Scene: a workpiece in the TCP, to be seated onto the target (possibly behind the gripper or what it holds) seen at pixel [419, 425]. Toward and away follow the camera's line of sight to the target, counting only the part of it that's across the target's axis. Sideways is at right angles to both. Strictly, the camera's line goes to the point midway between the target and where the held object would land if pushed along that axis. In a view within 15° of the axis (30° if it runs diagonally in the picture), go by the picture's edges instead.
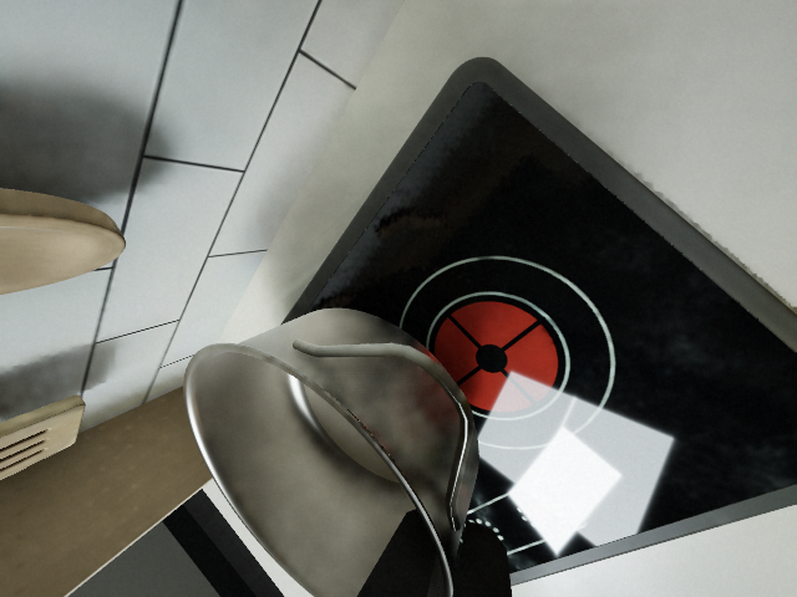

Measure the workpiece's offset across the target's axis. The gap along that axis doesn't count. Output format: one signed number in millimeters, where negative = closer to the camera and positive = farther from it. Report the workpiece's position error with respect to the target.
-6.1

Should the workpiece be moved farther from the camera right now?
Yes

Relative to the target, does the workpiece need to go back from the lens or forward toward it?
Back from the lens, 6.1 mm.

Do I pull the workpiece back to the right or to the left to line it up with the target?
right

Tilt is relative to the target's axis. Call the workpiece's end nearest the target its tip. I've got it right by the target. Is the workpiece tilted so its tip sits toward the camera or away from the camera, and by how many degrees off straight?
Tip toward the camera, 8°
